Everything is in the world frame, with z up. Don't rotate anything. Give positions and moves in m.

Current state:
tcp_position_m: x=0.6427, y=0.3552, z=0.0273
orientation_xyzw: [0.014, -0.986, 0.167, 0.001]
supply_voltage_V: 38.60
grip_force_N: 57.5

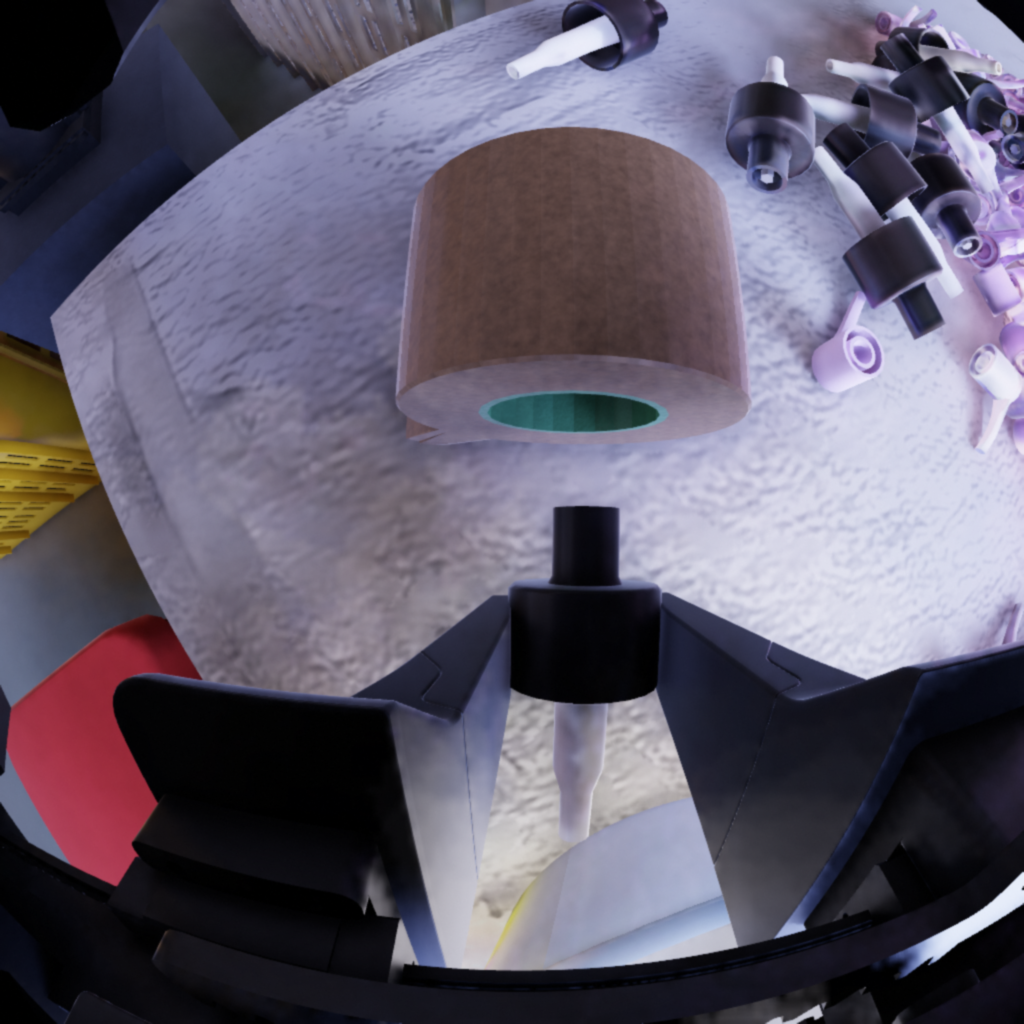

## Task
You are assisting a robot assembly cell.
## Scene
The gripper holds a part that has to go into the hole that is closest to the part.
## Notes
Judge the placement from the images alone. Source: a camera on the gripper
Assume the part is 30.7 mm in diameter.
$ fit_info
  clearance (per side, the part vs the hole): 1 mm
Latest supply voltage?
38.60 V
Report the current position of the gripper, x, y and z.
x=0.6427, y=0.3552, z=0.0273
